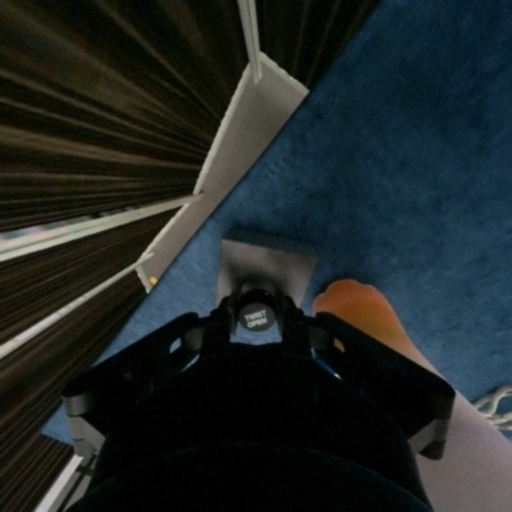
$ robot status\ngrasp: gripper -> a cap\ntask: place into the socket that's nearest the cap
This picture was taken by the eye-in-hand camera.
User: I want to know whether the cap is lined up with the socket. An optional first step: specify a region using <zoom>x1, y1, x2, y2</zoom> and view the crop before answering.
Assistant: <zoom>200, 250, 300, 350</zoom>
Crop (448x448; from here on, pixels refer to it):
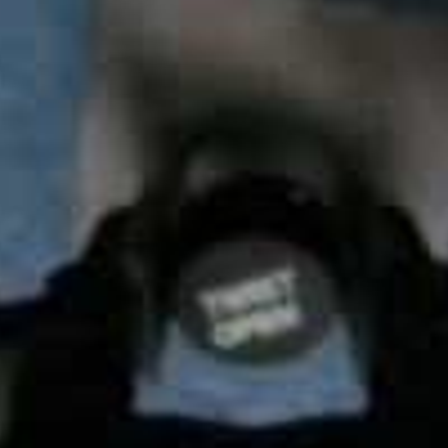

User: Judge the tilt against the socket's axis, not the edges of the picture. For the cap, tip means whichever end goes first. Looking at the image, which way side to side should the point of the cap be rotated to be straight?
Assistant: Right

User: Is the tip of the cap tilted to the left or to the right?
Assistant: The tip is tilted to the left.

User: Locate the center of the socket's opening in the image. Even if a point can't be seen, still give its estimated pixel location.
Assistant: (261, 202)

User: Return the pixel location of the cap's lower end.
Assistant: (257, 243)

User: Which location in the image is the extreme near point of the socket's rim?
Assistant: (269, 133)

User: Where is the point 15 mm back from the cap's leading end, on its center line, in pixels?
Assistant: (256, 297)

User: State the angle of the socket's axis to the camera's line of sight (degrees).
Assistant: 39 degrees

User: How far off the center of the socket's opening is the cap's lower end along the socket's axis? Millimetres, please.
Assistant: 13 mm

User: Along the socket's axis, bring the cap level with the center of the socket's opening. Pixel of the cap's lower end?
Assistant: (262, 203)
